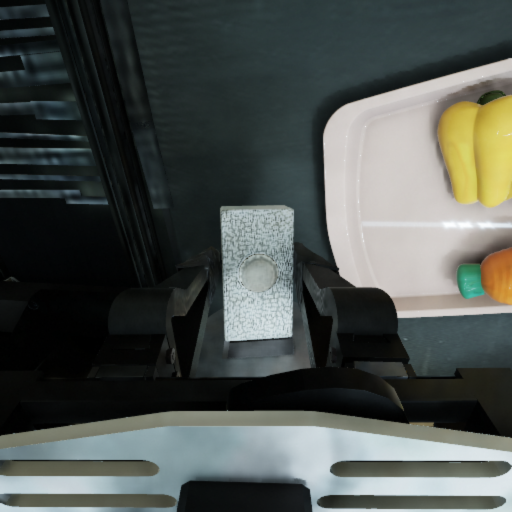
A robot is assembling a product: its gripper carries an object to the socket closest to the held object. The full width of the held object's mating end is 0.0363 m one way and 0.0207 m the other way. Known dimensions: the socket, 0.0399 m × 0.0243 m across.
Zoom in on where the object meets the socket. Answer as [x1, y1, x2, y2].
[130, 160, 360, 390]
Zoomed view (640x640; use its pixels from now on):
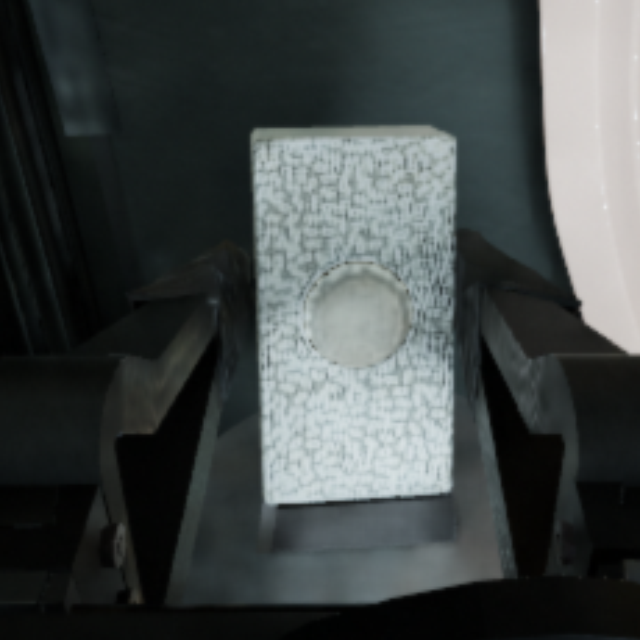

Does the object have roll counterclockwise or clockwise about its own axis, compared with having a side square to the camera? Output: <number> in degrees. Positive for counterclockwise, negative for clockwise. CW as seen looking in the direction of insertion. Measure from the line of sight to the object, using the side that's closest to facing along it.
+6.7

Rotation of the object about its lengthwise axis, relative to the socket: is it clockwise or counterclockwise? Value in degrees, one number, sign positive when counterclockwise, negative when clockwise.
+9.5

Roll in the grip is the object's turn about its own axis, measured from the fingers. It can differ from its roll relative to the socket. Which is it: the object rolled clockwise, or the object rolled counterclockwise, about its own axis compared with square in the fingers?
counterclockwise

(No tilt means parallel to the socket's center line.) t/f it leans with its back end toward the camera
false

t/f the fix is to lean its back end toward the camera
true

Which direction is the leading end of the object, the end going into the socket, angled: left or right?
left

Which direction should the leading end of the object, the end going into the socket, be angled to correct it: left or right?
right
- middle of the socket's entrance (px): (357, 502)
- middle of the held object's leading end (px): (352, 476)
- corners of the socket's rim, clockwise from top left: (268, 469), (450, 456), (458, 541), (254, 553)
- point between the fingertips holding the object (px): (351, 258)
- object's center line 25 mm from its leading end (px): (352, 358)
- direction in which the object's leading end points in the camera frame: [0.01, 0.97, 0.23]
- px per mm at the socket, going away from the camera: 3.4
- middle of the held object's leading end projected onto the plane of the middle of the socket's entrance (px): (357, 504)
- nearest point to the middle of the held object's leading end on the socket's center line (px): (352, 474)
